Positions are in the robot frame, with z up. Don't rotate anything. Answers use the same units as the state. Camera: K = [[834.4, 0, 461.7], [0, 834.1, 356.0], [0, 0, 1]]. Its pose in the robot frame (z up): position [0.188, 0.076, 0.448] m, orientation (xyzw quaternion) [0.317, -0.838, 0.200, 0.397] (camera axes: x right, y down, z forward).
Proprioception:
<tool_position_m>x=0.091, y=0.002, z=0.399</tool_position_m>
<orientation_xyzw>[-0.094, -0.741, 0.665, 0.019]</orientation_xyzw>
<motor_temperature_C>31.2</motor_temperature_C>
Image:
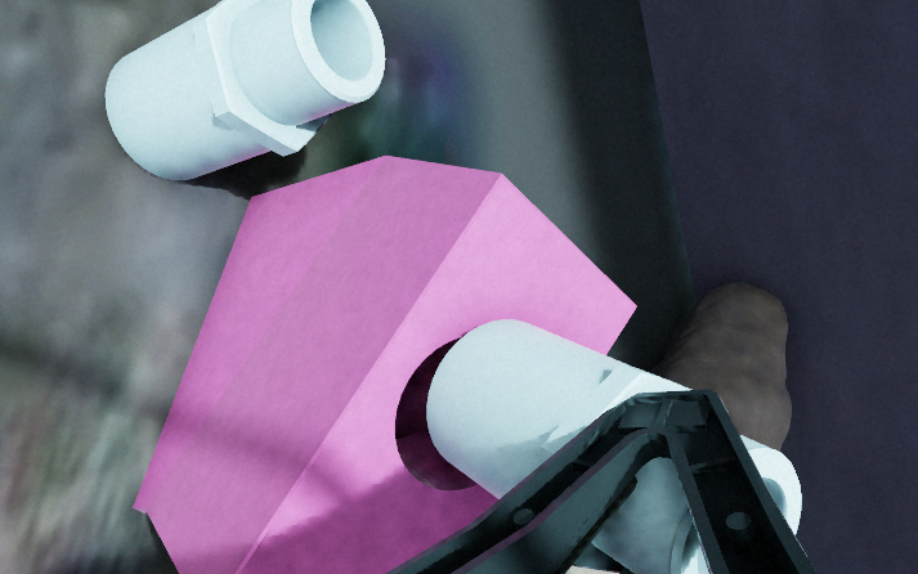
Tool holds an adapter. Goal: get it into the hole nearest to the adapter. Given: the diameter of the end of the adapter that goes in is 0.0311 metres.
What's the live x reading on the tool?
0.091
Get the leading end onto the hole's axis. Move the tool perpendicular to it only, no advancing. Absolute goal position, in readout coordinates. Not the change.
x=0.091, y=0.007, z=0.396
